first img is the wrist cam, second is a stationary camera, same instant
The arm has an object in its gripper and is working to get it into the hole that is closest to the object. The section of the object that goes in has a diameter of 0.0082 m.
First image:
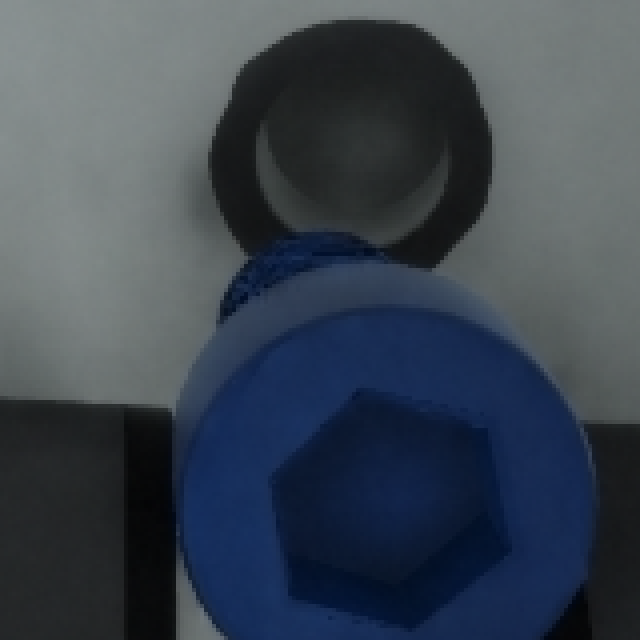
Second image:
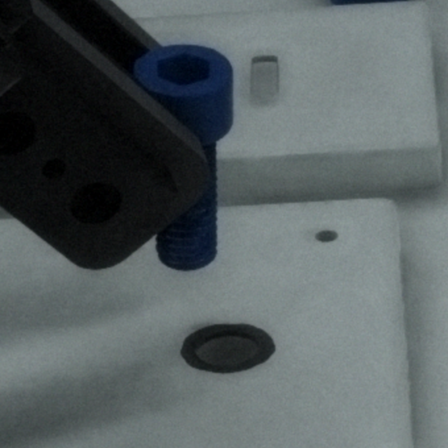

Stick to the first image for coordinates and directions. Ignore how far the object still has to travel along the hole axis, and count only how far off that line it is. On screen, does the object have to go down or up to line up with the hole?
Up
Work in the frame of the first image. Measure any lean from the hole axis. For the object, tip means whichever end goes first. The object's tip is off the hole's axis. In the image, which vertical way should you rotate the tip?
Up
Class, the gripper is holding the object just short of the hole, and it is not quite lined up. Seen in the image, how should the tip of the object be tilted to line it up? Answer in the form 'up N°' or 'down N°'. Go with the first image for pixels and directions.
up 3°
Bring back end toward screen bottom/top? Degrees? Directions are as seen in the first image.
Toward screen bottom, 3°
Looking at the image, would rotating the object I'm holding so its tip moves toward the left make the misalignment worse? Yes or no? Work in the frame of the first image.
Yes
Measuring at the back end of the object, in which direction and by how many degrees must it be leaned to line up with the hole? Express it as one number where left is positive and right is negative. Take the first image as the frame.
+5°
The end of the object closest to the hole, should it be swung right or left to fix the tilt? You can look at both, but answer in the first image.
It should be swung right.
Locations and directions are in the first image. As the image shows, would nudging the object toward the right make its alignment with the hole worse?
No
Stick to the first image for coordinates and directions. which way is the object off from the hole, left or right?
left
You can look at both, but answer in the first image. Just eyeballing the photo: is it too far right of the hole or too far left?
It's too far left.
